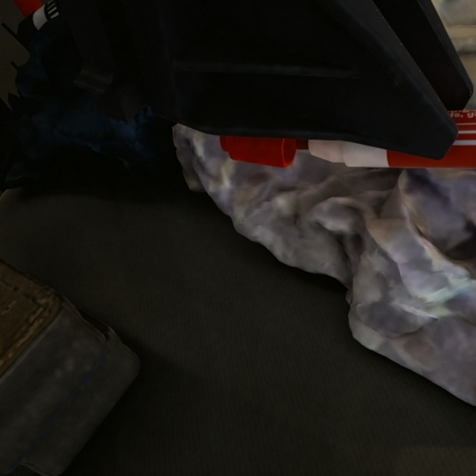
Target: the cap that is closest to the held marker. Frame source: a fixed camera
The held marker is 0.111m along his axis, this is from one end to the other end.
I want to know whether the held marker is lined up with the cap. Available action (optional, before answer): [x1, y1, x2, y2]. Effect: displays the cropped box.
[250, 90, 350, 190]
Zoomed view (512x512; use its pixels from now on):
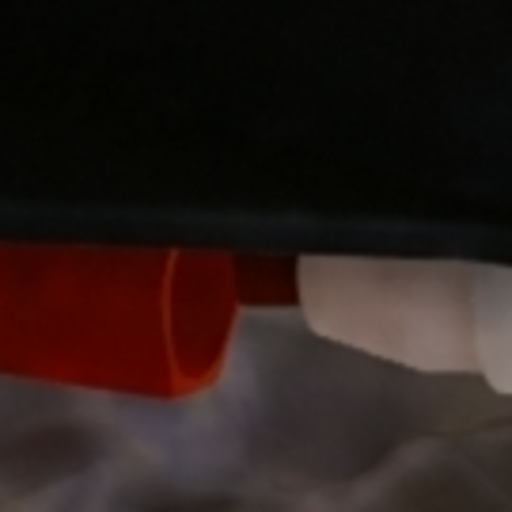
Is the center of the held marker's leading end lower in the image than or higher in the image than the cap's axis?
higher
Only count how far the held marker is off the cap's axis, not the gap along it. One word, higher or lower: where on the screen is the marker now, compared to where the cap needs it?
higher
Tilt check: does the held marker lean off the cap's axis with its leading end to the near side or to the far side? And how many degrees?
3.9° to the far side
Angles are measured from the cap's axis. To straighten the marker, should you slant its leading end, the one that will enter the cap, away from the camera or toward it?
toward
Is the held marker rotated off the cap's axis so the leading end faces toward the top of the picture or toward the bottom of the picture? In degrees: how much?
6.4° down
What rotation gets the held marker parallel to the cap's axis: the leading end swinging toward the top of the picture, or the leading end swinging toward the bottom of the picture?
up
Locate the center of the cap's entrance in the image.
(206, 279)
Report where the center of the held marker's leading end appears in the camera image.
(239, 268)
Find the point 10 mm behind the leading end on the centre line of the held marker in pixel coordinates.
(376, 266)
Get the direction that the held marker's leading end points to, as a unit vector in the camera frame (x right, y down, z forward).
[-0.86, -0.09, 0.49]
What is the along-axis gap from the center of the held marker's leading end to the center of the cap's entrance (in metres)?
0.0028
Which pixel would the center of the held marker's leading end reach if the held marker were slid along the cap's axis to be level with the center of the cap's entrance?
(202, 264)
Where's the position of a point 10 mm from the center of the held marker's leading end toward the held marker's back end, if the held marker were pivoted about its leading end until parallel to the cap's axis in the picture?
(377, 283)
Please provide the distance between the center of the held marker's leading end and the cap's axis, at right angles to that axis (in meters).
0.0016
